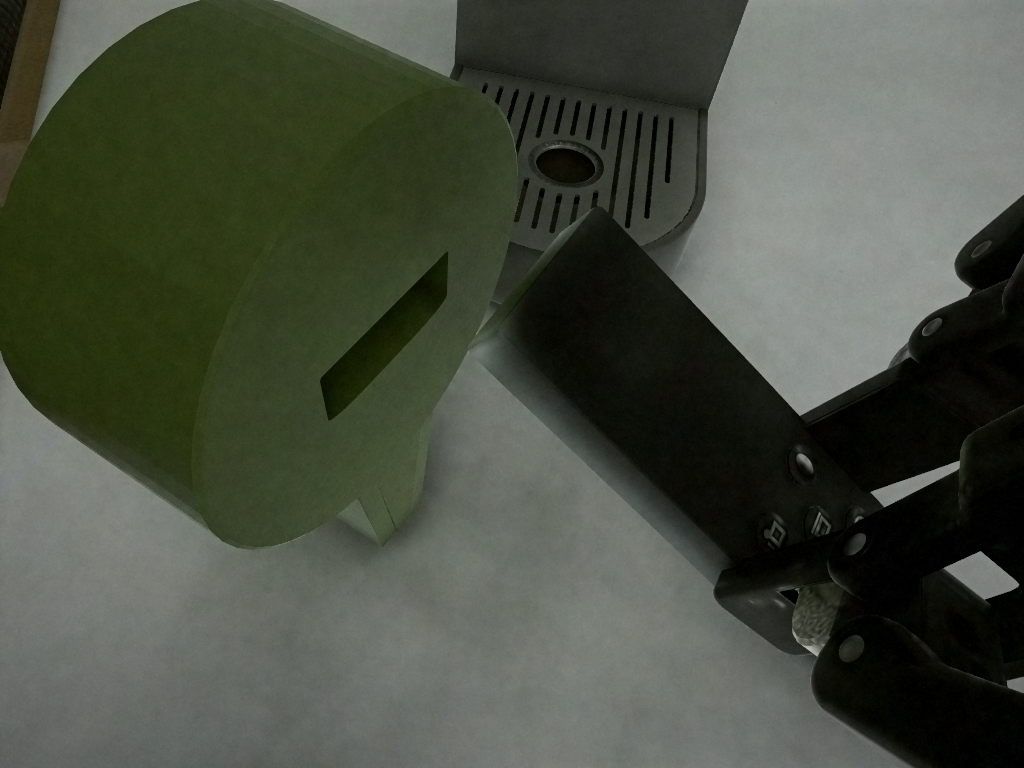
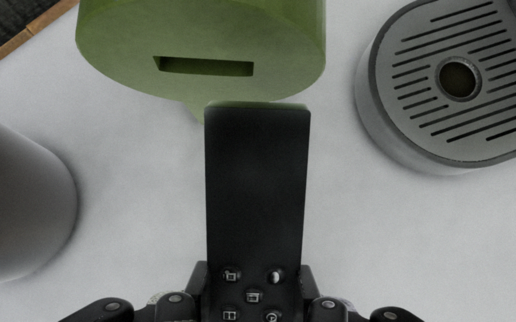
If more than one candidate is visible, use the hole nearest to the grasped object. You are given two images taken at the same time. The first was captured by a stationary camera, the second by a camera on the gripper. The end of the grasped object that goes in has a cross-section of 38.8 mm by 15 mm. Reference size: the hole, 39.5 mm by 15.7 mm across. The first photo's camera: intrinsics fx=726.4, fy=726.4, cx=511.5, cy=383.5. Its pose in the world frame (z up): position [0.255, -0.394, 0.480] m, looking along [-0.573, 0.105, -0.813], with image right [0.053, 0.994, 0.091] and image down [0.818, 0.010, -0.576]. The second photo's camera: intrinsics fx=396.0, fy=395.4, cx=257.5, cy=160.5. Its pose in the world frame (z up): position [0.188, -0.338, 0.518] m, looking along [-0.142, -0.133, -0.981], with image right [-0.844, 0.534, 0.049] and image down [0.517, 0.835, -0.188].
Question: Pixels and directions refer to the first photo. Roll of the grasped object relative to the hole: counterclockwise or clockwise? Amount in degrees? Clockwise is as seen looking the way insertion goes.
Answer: counterclockwise, 3 degrees
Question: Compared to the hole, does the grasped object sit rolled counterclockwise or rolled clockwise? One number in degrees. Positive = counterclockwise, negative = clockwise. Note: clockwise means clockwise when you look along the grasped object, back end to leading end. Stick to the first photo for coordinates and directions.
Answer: 3
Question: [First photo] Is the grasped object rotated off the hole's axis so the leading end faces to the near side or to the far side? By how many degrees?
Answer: near side, 26 degrees
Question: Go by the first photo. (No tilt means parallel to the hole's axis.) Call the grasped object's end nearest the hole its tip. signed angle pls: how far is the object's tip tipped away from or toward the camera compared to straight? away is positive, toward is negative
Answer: -26°
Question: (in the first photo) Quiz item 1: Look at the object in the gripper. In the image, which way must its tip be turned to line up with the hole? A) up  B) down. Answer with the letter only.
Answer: B
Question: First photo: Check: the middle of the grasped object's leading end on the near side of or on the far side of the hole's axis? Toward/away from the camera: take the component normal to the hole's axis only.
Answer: far side
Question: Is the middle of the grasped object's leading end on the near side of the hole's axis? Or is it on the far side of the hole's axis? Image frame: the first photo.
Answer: far side
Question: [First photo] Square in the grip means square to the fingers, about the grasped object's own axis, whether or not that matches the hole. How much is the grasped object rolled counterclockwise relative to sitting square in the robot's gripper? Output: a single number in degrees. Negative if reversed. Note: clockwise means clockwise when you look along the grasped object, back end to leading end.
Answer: 1
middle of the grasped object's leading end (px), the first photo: (531, 274)
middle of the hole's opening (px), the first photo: (390, 335)
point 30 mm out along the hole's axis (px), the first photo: (519, 409)
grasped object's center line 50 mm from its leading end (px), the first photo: (696, 442)
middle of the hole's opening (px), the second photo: (205, 67)
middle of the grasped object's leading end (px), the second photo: (257, 104)
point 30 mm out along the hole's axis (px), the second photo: (199, 138)
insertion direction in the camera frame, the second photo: [0.04, -0.98, 0.19]
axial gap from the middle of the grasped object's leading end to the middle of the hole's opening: 18.2 mm
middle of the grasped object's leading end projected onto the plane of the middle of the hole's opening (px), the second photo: (259, 59)
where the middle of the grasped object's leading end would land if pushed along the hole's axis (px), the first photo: (454, 235)
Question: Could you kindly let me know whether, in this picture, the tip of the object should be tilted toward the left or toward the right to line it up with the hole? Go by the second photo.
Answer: The tip should be tilted toward the right.
